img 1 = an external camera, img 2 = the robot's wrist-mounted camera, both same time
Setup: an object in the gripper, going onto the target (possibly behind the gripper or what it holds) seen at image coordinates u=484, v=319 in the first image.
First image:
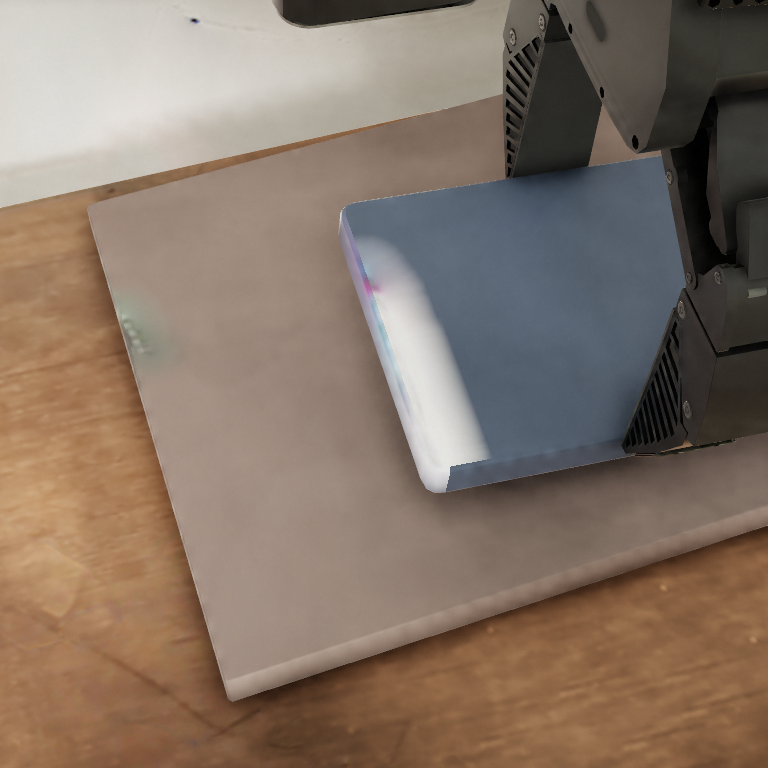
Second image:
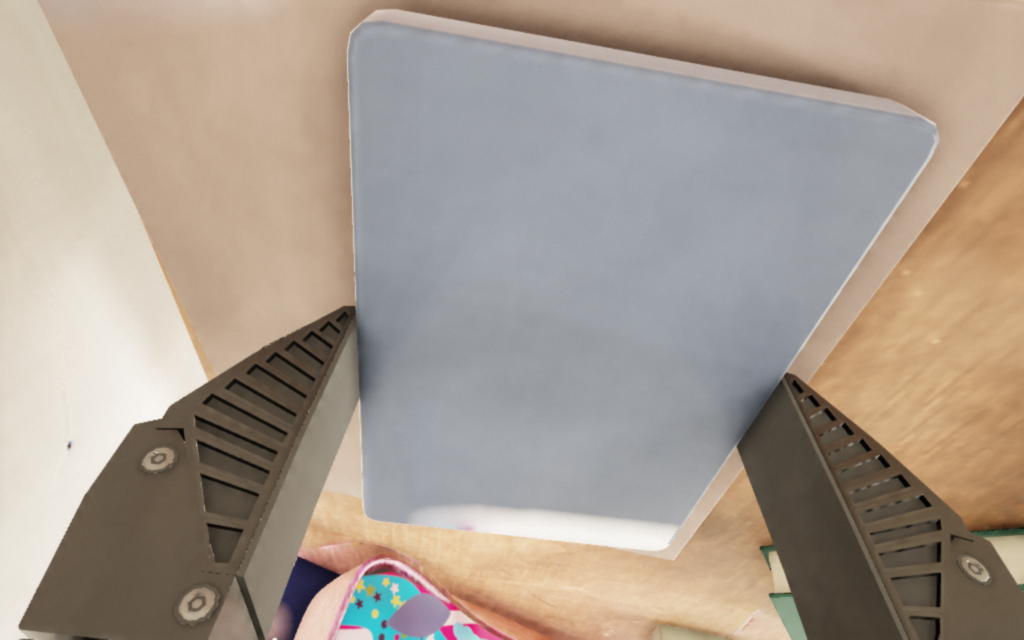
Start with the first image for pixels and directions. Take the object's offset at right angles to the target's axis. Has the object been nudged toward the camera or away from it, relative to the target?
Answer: Toward it
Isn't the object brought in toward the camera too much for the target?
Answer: Yes
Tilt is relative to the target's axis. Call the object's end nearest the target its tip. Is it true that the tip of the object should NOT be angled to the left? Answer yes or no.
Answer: yes
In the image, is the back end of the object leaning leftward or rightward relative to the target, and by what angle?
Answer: Rightward, 8°
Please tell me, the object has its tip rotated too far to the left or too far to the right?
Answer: Too far to the left.
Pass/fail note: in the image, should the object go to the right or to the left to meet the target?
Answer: To the left
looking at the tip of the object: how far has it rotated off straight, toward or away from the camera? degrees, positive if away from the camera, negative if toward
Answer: +3°
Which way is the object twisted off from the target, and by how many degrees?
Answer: Clockwise, 3°
